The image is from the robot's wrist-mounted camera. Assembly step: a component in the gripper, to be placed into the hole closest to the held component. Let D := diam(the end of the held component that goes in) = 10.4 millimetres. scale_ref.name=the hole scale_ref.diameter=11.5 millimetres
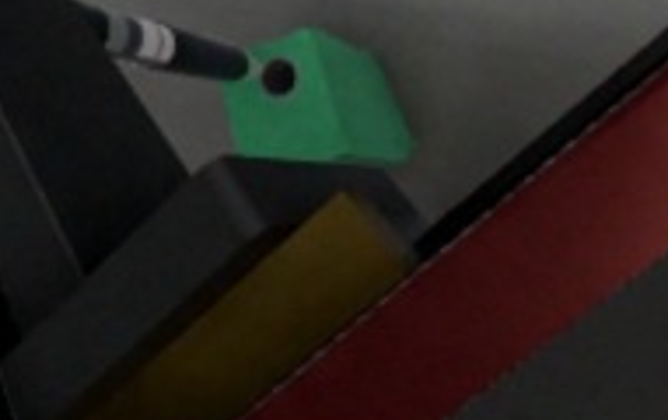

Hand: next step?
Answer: Shift the component 3.3 mm away from the camera. Then slide it straight in.
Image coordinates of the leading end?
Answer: (259, 70)
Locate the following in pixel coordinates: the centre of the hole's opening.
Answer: (278, 77)
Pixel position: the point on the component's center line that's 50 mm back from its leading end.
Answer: (162, 47)
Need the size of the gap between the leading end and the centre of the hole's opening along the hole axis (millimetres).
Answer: 19.3 mm
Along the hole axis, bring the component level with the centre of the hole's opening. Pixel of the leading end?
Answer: (287, 79)
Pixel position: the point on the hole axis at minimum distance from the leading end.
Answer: (249, 68)
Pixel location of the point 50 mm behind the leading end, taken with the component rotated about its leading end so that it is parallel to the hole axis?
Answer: (160, 40)
